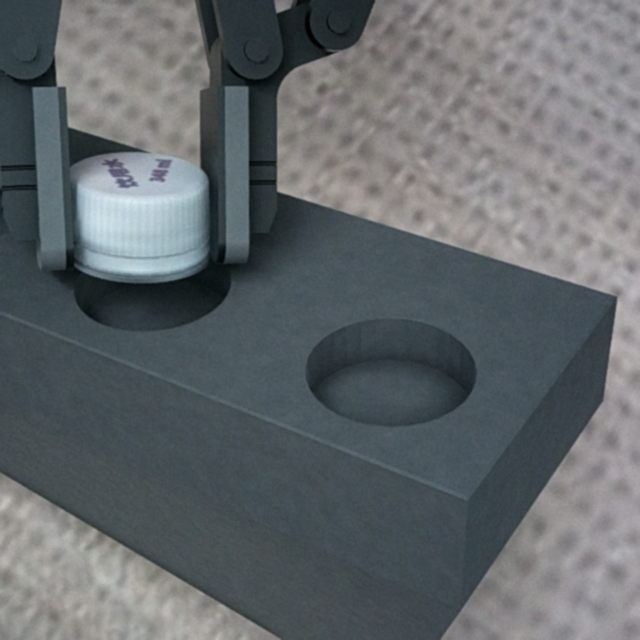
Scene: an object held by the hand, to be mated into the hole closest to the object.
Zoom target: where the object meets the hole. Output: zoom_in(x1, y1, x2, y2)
zoom_in(0, 80, 340, 420)
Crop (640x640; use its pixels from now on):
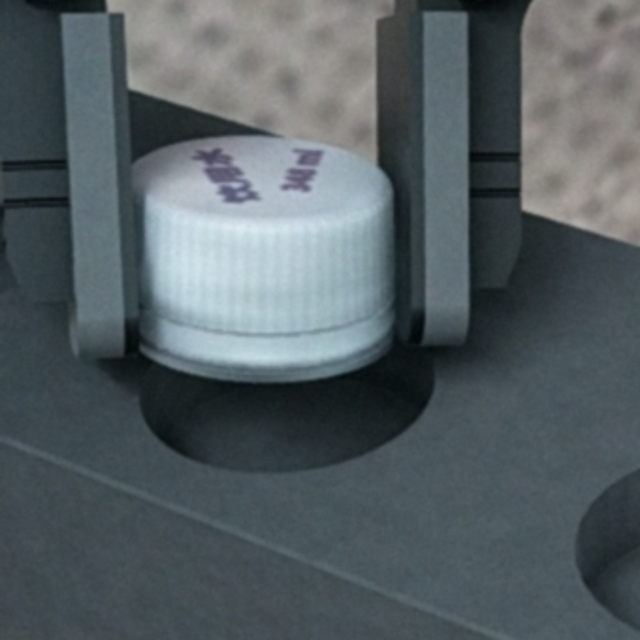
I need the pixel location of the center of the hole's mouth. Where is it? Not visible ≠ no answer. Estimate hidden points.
x=287, y=383
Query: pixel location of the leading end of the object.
x=262, y=328
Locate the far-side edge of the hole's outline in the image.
x=277, y=303
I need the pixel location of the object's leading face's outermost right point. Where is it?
x=397, y=329
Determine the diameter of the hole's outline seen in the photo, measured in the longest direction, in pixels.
297 px
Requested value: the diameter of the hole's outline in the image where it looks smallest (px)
168 px
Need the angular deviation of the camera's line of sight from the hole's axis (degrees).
55 degrees
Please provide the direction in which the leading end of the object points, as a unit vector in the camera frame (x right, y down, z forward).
[-0.07, 0.90, 0.42]
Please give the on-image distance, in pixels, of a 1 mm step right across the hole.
8.6
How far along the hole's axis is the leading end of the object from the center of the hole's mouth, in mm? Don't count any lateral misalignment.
7.0 mm
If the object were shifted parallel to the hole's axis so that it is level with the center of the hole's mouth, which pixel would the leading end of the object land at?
x=268, y=377
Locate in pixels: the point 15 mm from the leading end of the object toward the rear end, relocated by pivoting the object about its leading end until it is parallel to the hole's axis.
x=248, y=218
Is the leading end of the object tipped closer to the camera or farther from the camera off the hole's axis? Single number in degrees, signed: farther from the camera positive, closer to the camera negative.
-11
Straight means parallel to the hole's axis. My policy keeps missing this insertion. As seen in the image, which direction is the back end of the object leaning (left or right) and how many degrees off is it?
Right, 7 degrees
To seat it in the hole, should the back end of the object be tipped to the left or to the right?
left
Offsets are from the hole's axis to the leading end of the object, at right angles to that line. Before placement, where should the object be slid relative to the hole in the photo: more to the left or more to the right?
It should be slid more to the right.
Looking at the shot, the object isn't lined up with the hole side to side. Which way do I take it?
Right
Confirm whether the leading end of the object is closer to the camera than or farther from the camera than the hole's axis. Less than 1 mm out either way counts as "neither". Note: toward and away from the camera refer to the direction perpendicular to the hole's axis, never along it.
Farther
